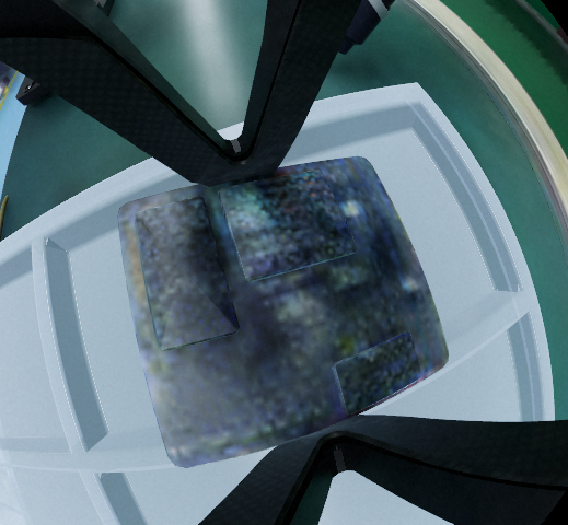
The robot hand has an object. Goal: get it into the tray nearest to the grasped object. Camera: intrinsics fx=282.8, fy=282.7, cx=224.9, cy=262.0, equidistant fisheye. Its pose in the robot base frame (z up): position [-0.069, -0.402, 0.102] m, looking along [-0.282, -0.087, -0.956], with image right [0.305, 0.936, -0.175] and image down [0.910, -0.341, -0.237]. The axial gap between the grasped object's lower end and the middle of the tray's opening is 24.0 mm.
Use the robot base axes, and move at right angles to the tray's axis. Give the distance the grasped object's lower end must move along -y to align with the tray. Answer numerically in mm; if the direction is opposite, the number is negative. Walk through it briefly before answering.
Move right ≈ -1.7 mm, along [0.31, 0.95, 0.00]
Move down in the image ≈ -11.6 mm, along [0.95, -0.31, 0.00]
y: -1.7 × 0.95 + -11.6 × -0.31 = 2.0 mm
Answer: -2.0
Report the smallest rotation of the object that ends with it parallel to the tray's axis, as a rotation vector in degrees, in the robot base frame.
[11, 1, 0]
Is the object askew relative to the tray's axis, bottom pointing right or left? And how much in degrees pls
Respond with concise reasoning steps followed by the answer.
Bottom at [295, 289]
10 mm back along its center line: [308, 276]
If it were straight, that would be at [299, 281]
The difference has a component of 10.3 px right
At about 5.82 px/mm, that's 10.3 / 5.82 = 1.8 mm
Its top leans asin(1.8 / 10) = 10° that way, so its bottom points left
Answer: Left, 10°
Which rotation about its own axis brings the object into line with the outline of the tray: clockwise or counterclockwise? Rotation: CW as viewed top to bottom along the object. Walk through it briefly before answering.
Across its bottom, its midline runs from [252, 174] to [334, 423]
Matched to the tray, that would run from [247, 175] to [340, 421]
So it's rolled about 3° clockwise
Answer: Counterclockwise
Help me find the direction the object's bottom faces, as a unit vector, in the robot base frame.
[0.02, -0.19, -0.98]
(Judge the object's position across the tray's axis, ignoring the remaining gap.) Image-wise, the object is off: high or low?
Low
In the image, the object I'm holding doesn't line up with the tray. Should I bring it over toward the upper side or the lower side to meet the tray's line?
upper
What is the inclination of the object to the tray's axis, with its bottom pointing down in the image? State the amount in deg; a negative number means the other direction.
5
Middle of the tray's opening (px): [282, 262]
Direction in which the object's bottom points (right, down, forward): [0.00, 0.32, 0.95]
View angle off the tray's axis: 14°
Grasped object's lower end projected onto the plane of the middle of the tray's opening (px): [289, 301]
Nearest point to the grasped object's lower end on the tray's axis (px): [283, 235]
